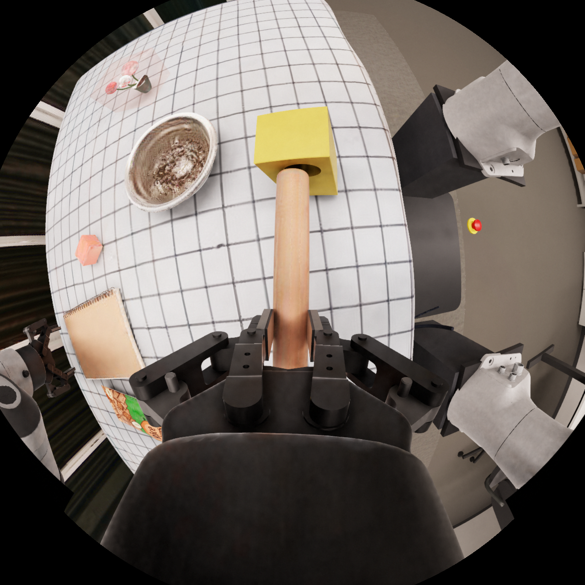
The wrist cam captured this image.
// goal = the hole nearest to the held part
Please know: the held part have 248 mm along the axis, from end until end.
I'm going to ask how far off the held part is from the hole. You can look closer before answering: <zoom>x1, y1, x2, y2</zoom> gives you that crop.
<zoom>230, 150, 380, 300</zoom>
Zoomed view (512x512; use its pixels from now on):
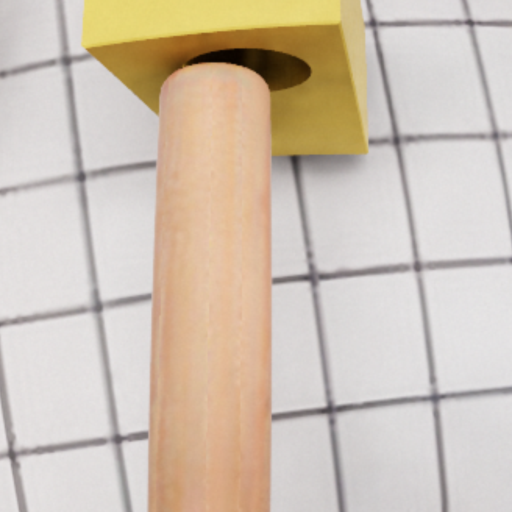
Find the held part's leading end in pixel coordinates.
[214, 83]
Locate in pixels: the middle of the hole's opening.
[246, 72]
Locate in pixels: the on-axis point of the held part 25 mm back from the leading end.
[213, 170]
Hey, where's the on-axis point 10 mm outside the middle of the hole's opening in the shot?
[245, 107]
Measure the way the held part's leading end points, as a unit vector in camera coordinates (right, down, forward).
[0.01, -1.00, 0.03]
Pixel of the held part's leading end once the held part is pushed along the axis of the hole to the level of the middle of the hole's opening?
[214, 70]
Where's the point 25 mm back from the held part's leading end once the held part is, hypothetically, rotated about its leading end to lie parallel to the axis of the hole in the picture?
[213, 176]
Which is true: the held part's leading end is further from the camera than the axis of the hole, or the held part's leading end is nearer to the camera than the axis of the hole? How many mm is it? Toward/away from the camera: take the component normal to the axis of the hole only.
nearer, 0.7 mm
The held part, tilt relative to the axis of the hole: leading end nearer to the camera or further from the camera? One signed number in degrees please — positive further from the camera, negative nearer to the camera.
11
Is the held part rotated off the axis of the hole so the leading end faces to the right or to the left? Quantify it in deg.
0°
